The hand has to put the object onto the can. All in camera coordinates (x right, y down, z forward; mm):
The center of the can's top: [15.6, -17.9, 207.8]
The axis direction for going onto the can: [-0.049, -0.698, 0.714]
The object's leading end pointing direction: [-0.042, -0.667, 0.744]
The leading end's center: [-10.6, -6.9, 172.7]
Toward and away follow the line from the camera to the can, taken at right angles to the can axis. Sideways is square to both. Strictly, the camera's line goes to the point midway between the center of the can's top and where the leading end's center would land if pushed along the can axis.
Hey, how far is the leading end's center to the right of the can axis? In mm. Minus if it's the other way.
-26.4
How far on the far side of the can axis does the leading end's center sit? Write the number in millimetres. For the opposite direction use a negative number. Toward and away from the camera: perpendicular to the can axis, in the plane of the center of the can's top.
-18.7
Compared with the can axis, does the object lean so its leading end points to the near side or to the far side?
Far side
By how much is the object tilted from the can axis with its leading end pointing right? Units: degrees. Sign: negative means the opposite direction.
0
